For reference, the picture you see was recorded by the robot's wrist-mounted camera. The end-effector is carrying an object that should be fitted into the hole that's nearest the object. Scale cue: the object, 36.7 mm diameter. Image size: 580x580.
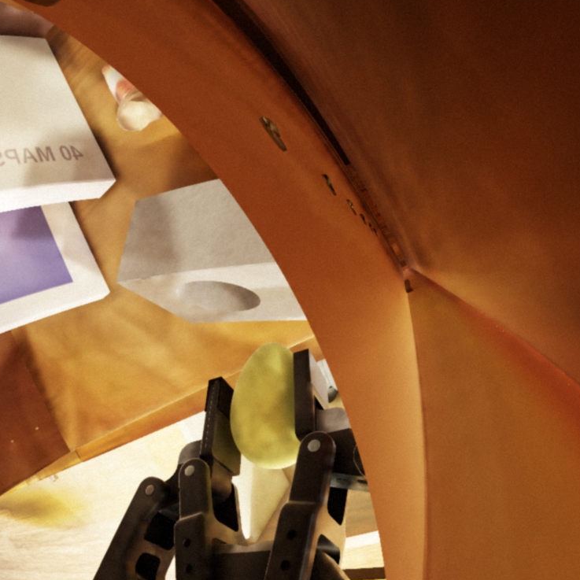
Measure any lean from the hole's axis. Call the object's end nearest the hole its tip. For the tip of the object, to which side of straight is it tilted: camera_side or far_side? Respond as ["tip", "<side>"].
["tip", "far_side"]

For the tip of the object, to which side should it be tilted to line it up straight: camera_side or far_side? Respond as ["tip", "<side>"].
["tip", "camera_side"]

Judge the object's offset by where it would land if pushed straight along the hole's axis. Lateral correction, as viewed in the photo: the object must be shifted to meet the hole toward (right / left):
Left

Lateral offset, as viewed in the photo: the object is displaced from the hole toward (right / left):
Right

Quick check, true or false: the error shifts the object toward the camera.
True

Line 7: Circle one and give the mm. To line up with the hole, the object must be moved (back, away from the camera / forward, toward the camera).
Back, away from the camera, 2.6 mm

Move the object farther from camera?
Yes

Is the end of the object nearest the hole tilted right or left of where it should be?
left

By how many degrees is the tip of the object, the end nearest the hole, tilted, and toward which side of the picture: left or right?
7° to the left

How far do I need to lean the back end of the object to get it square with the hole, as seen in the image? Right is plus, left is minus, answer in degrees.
-7°
